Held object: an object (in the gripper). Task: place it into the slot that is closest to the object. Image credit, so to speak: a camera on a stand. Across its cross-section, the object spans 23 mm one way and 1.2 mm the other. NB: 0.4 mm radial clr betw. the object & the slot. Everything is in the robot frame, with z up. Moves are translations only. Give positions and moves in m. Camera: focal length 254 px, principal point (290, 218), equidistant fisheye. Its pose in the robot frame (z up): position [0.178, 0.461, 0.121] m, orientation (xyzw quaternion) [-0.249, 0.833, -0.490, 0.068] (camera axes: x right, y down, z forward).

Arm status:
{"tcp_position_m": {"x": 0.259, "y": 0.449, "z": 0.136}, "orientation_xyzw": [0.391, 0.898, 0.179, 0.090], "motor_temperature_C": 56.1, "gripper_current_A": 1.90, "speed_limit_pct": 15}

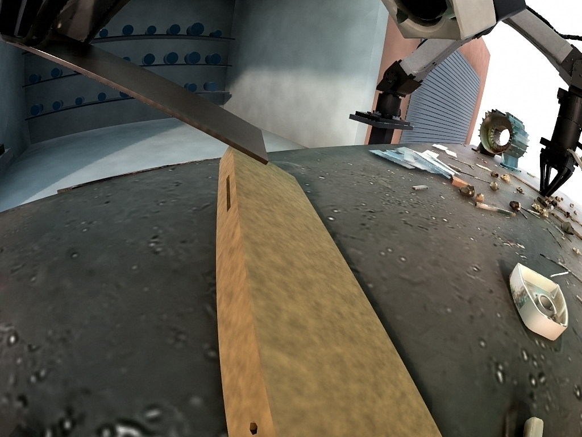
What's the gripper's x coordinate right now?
0.259
